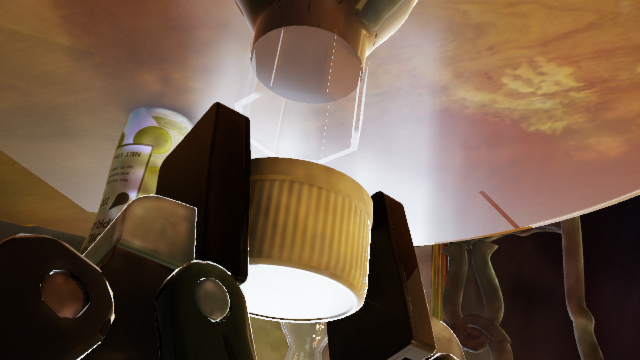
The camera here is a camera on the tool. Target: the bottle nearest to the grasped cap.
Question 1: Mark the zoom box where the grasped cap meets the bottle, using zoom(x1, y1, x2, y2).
zoom(140, 30, 460, 350)
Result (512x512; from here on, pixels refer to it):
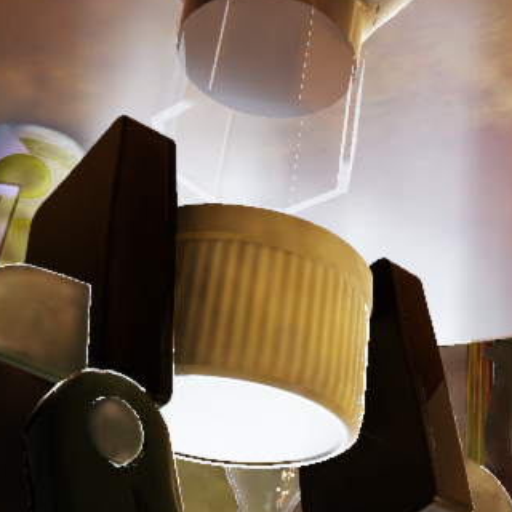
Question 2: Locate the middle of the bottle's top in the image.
(251, 156)
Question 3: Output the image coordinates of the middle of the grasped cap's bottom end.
(240, 275)
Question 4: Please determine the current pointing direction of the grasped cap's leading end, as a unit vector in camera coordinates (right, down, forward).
[0.10, -0.85, 0.51]
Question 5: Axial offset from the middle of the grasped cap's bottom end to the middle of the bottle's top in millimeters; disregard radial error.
15.4 mm
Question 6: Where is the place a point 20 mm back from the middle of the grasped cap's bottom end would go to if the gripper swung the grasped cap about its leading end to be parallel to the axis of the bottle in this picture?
(215, 426)
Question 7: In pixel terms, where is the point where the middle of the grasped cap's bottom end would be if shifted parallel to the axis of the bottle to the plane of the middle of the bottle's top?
(257, 175)
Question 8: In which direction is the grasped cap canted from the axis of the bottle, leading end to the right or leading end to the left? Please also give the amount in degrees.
left, 1 degree
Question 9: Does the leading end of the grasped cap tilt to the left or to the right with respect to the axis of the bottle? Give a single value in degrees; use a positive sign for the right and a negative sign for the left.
-1
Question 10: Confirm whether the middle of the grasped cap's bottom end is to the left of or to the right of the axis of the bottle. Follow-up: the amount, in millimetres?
right, 1.2 mm
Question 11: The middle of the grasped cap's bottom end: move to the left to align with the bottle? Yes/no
yes
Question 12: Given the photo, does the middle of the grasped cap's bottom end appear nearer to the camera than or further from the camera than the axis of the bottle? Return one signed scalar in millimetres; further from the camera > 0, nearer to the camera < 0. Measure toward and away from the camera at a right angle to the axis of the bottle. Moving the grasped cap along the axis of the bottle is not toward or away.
+4.1
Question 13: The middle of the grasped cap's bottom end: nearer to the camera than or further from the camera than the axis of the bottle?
further
